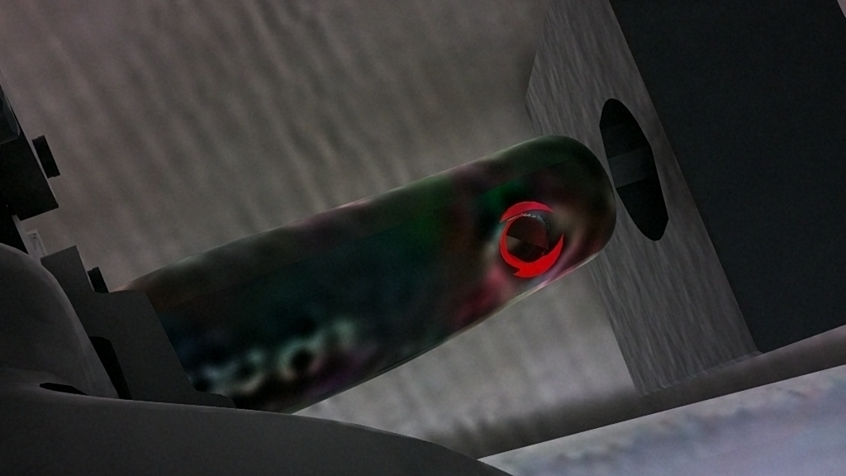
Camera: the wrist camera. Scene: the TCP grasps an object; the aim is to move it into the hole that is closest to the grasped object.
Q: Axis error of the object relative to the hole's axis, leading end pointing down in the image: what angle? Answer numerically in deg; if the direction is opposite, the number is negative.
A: -6
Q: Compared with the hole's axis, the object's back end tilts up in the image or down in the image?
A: down
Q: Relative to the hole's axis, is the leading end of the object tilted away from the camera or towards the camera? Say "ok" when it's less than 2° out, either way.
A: away
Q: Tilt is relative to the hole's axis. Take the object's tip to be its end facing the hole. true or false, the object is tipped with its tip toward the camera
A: false
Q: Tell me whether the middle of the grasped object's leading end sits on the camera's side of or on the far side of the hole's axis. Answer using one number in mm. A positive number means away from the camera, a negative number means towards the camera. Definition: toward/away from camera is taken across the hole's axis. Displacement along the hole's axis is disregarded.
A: 0
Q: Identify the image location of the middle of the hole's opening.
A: (631, 169)
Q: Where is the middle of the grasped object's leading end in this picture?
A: (595, 182)
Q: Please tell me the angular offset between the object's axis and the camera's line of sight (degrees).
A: 67
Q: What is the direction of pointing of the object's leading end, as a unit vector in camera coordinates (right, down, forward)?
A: [0.89, -0.40, 0.22]
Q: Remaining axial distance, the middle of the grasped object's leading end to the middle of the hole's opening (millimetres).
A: 7 mm
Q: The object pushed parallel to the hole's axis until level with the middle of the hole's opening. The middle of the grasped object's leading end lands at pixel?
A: (632, 170)
